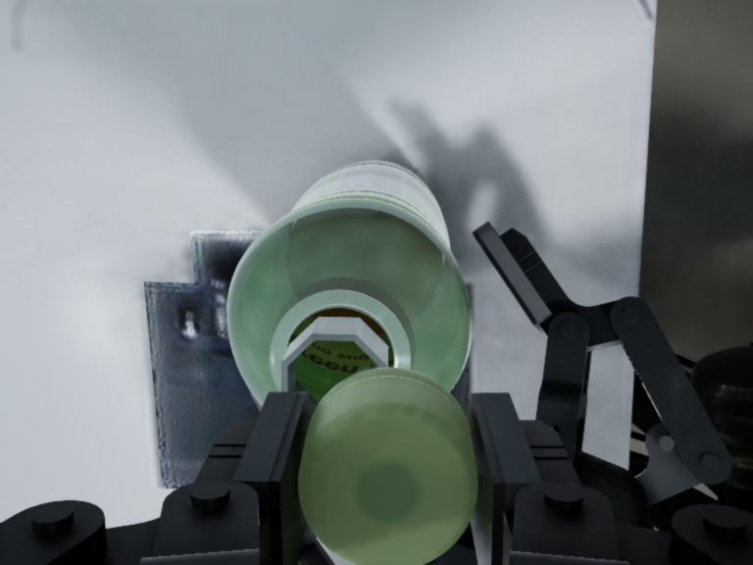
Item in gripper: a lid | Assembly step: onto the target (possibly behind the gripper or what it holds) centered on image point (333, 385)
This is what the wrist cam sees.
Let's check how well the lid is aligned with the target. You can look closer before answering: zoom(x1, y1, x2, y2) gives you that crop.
zoom(220, 180, 600, 560)
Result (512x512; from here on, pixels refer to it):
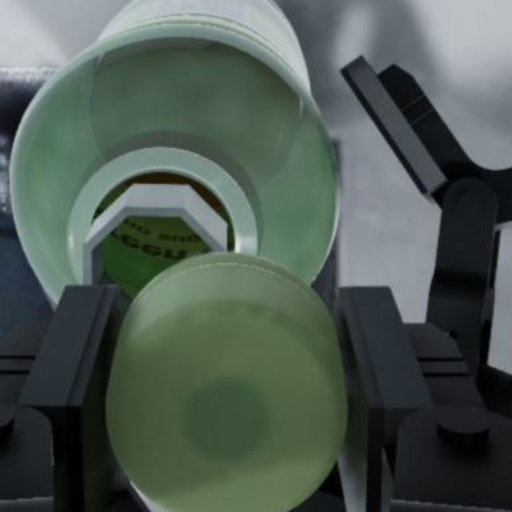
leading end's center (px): (228, 358)
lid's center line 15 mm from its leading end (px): (226, 409)
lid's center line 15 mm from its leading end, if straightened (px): (225, 407)
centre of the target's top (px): (153, 276)
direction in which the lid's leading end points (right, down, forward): [0.03, -0.22, 0.98]
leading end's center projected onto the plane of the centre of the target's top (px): (231, 281)
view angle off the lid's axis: 23 degrees
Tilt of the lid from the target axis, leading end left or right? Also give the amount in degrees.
0 degrees
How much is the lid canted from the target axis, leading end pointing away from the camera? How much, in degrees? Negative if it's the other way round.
-1
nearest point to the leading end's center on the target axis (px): (134, 352)
